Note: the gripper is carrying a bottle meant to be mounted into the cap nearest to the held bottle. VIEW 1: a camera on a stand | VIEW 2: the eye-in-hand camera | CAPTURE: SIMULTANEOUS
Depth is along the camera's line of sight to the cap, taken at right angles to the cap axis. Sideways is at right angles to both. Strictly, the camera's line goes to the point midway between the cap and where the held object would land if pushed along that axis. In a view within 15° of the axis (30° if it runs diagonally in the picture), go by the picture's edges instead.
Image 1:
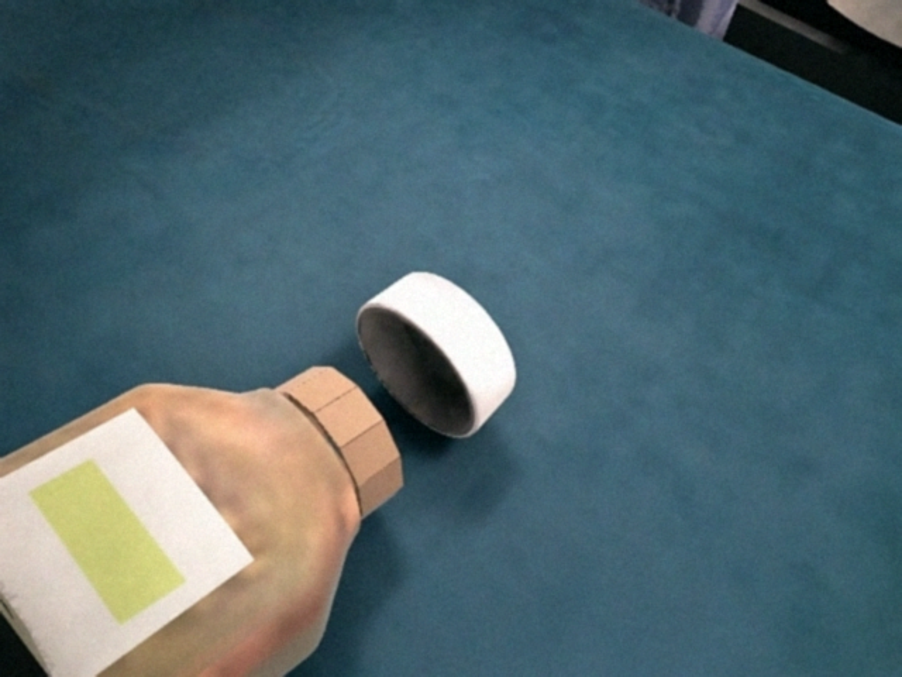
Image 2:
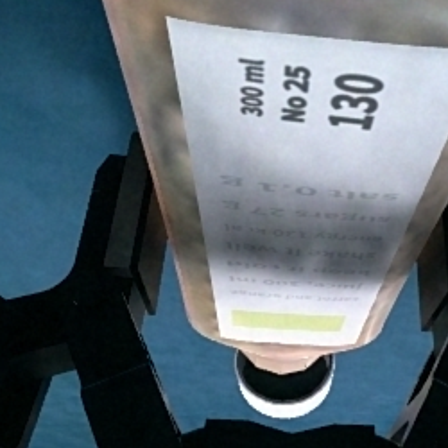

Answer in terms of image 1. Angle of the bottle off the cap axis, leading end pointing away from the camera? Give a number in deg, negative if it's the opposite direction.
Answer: +6
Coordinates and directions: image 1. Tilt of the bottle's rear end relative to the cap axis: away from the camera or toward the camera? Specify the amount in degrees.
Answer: toward, 6°
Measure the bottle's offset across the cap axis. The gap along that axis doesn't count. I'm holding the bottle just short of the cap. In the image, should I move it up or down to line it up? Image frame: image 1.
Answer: up
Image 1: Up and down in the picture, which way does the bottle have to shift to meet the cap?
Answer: Up
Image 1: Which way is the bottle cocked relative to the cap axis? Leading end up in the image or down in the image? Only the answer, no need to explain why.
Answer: down
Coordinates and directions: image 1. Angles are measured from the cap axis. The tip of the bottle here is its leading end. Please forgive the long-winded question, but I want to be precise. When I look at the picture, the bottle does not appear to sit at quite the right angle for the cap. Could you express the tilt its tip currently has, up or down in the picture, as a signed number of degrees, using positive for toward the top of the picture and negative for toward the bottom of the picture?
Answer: -8°
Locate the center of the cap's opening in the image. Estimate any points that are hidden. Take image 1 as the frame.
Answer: (413, 373)
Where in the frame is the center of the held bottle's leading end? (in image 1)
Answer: (352, 432)
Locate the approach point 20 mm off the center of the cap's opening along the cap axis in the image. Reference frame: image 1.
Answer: (354, 425)
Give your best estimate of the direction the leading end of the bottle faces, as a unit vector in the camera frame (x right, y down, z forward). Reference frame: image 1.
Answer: [0.71, -0.44, 0.55]
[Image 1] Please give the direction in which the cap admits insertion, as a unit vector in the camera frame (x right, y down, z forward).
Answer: [0.66, -0.58, 0.47]
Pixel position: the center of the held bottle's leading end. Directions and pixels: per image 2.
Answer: (282, 329)
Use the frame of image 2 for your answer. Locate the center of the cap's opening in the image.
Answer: (284, 358)
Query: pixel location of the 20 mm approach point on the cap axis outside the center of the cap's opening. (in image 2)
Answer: (283, 334)
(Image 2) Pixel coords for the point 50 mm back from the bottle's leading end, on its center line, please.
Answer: (290, 267)
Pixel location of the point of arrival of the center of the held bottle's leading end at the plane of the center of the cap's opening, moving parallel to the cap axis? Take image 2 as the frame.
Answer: (284, 355)
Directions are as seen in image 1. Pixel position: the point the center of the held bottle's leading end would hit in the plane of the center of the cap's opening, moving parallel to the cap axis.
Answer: (413, 378)
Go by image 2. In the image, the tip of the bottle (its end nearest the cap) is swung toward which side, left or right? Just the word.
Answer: left
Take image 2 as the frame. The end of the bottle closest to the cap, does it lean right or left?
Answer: It leans left.
